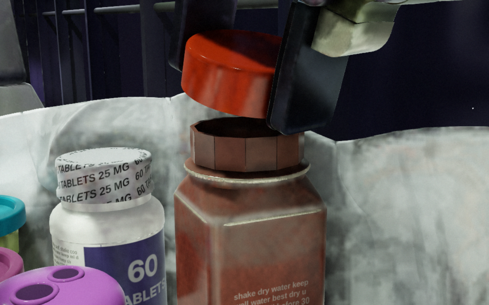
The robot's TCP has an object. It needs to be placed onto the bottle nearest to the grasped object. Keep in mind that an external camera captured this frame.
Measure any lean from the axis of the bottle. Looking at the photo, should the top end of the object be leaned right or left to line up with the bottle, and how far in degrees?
Left, 8.2°
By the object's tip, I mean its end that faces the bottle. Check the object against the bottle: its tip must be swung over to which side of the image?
Right
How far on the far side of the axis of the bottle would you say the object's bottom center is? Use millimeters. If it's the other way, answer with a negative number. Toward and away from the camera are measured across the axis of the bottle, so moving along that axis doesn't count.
0.4
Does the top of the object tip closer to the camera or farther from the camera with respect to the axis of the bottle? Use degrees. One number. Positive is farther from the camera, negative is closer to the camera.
-14.8
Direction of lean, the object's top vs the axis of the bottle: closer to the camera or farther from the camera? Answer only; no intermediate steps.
Closer
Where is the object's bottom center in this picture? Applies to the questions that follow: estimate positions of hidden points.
(247, 91)
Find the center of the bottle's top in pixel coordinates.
(247, 125)
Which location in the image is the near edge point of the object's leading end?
(245, 118)
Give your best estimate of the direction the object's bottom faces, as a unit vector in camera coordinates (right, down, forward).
[-0.14, 0.87, 0.47]
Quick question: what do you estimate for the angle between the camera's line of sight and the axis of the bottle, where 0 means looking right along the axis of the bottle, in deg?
79.5 degrees
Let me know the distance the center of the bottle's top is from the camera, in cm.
19.1 cm
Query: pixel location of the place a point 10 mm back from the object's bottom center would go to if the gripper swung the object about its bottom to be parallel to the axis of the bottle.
(247, 60)
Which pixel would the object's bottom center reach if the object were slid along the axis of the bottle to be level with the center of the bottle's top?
(248, 125)
